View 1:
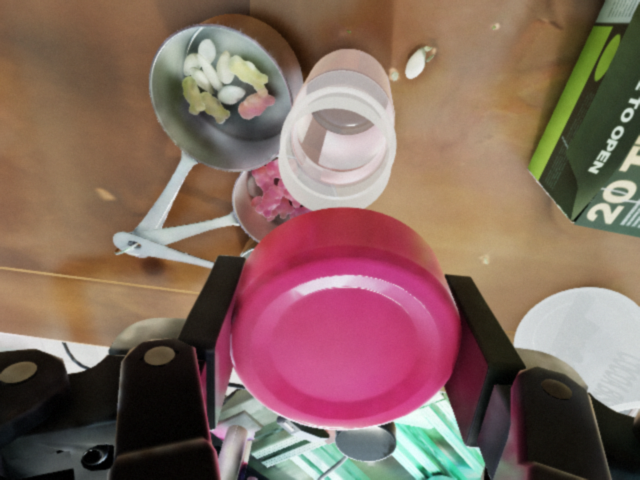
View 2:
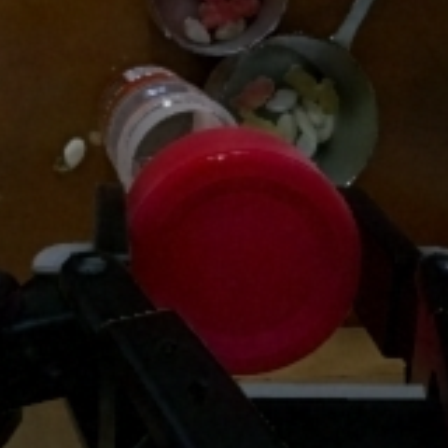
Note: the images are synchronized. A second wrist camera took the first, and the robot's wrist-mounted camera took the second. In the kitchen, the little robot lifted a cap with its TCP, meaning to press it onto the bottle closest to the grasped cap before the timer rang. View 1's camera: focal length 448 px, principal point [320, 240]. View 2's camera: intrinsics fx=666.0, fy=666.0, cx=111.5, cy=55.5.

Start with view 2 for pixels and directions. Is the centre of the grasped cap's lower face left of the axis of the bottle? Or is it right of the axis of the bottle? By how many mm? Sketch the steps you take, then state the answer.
Leading end at [228, 231], bottle at [183, 159]
Gap along the axis ≈ 95.9 mm
Pushed straight on, it lands at [163, 145]
Its miss has a component of 19.6 px left
Scale that way ≈ 2.55 px/mm
Offset = 19.6 / 2.55 = 7.7 mm
Answer: Left, 7.7 mm

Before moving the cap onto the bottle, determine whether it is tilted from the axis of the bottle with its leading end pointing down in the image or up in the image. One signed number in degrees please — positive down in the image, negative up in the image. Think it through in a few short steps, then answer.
Leading end at [228, 231]
20 mm back along its center line: [244, 269]
If it were straight, that would be at [252, 263]
The difference has a component of 5.2 px down in the image
At about 4.53 px/mm, that's 5.2 / 4.53 = 1.1 mm
Its back end leans asin(1.1 / 20) = 3° that way, so its leading end points up in the image
Answer: -3

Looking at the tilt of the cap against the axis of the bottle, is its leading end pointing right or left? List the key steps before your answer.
Leading end at [228, 231]
20 mm back along its center line: [244, 269]
If it were straight, that would be at [252, 263]
The difference has a component of 7.8 px left
At about 4.58 px/mm, that's 7.8 / 4.58 = 1.7 mm
Its back end leans asin(1.7 / 20) = 5° that way, so its leading end points right
Answer: Right

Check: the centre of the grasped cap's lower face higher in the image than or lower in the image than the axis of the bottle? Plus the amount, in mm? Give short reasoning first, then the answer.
Leading end at [228, 231], bottle at [183, 159]
Gap along the axis ≈ 95.9 mm
Pushed straight on, it lands at [163, 145]
Its miss has a component of 14.7 px up in the image
Scale that way ≈ 2.54 px/mm
Offset = 14.7 / 2.54 = 5.8 mm
Answer: Higher, 5.8 mm
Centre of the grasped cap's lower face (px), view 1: [341, 300]
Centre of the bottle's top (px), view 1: [337, 149]
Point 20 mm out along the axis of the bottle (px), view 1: [334, 166]
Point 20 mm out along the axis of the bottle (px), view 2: [194, 173]
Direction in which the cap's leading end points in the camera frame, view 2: [0.00, -0.14, 0.99]
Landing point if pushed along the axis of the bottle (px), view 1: [353, 164]

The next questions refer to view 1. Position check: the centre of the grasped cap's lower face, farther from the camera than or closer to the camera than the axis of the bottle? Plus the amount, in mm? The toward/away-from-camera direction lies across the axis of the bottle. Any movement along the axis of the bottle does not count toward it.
Farther, 5.6 mm
